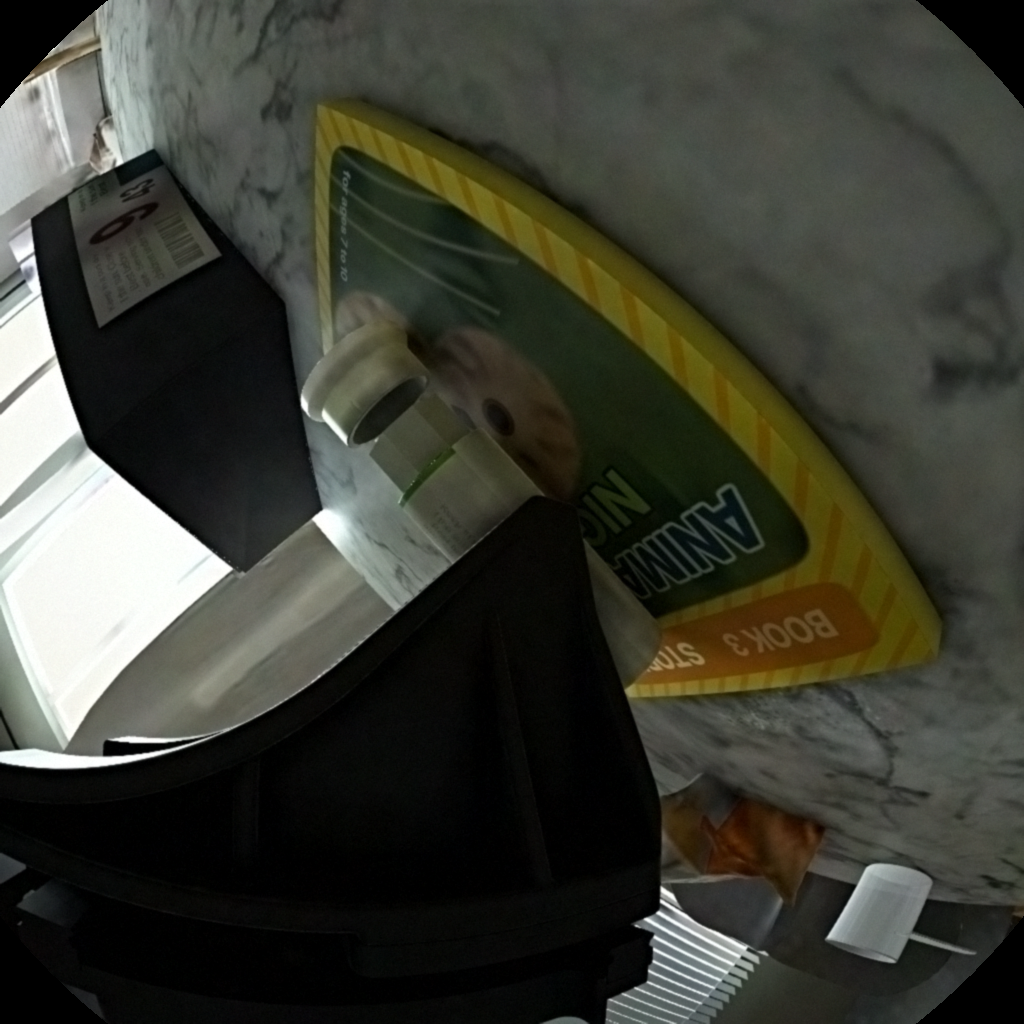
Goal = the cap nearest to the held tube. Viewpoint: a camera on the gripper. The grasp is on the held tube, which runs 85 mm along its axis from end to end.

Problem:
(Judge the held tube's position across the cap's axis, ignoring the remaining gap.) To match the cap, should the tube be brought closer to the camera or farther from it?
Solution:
Farther
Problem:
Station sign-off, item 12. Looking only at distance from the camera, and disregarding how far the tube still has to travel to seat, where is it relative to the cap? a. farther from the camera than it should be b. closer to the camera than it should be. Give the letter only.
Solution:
b
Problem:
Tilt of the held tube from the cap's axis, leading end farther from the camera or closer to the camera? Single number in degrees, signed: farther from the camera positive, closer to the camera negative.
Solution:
0.9
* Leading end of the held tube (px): (404, 426)
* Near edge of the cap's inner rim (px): (380, 399)
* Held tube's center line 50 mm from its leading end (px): (537, 571)
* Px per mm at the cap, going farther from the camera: 1.1
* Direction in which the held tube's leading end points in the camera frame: [-0.67, -0.74, -0.05]
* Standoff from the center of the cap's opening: 6 mm
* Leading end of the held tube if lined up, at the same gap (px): (405, 428)
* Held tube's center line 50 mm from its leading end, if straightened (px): (537, 570)
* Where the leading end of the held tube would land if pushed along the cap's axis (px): (389, 409)
